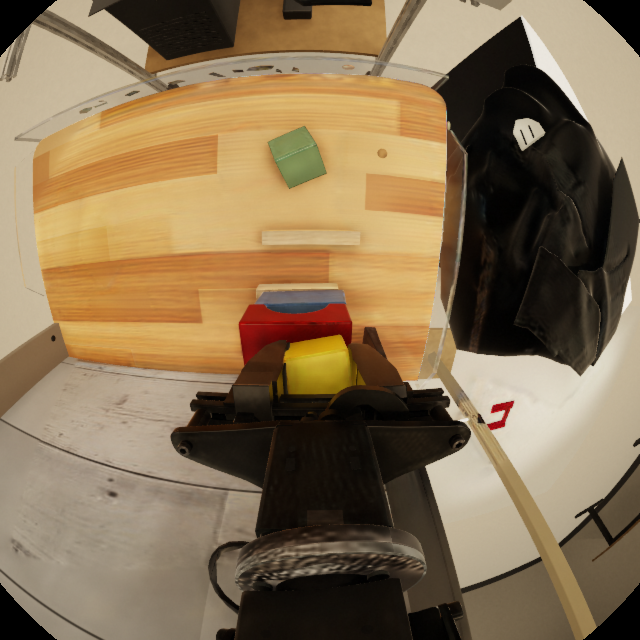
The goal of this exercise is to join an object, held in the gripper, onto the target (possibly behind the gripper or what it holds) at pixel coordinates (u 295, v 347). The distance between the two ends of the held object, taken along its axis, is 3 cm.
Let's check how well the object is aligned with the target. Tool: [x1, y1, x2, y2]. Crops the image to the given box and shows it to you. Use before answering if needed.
[190, 240, 490, 540]
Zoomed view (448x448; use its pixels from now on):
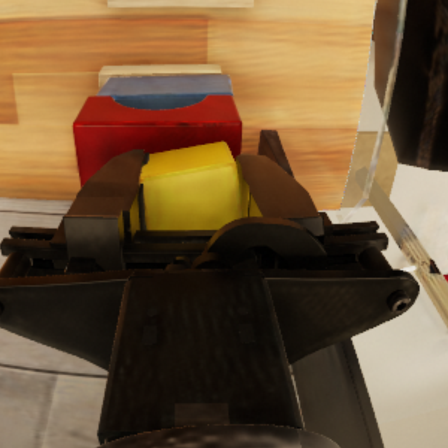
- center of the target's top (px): (157, 160)
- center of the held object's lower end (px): (192, 187)
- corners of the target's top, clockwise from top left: (71, 123), (243, 121), (239, 193), (80, 194)
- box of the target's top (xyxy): [71, 121, 243, 194]
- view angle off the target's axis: 28°
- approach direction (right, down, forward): [-0.03, -0.38, 0.92]
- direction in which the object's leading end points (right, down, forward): [-0.02, -0.13, 0.99]
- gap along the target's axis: 7 mm
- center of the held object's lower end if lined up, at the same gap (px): (156, 169)
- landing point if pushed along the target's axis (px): (192, 177)
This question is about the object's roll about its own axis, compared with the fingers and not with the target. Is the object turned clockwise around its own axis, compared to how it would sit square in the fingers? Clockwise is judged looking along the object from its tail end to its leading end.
no
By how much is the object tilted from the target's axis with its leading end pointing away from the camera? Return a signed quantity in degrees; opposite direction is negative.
15
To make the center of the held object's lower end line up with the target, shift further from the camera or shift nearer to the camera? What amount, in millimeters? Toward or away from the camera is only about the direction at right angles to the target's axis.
nearer, 7 mm
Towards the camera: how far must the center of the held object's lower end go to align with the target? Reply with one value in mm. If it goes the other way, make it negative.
7
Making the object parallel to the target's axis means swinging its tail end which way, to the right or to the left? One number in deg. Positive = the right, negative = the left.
1
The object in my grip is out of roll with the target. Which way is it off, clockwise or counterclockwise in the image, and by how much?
Counterclockwise, by 9°.
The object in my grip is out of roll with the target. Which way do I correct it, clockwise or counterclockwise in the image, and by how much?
Clockwise, by 9°.
